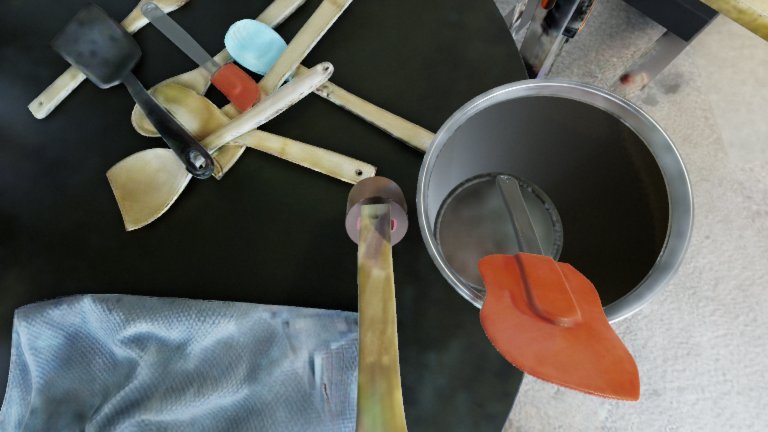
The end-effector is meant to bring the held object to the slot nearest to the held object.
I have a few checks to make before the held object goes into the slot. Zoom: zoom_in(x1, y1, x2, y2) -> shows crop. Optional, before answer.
zoom_in(290, 130, 440, 280)
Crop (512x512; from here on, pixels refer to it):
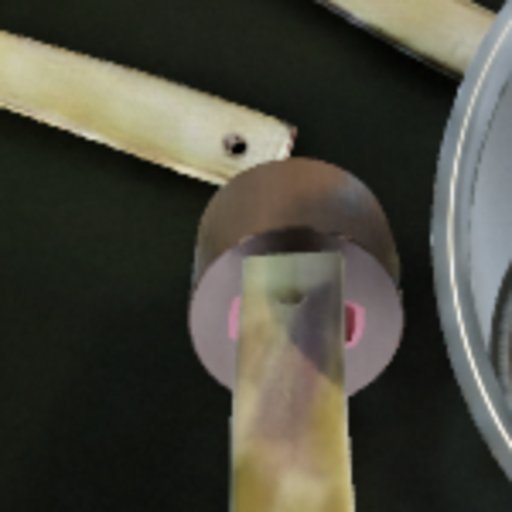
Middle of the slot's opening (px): (296, 322)
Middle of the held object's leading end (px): (293, 262)
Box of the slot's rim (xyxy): [236, 297, 355, 347]
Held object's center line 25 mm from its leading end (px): (294, 319)
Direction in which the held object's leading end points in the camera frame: [-0.03, -0.51, 0.86]
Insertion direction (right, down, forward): [-0.04, -0.52, 0.86]
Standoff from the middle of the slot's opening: 0.52 cm
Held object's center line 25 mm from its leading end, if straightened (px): (295, 319)
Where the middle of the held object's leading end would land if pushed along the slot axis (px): (293, 252)

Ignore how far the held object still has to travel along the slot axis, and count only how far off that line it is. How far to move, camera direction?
20.2 mm away from the camera.

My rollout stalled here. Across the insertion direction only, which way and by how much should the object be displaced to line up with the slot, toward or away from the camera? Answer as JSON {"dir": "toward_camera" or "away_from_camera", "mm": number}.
{"dir": "away_from_camera", "mm": 20.2}

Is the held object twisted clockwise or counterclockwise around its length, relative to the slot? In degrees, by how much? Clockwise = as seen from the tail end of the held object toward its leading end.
10 degrees counterclockwise

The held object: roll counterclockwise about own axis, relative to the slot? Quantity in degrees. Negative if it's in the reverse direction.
10
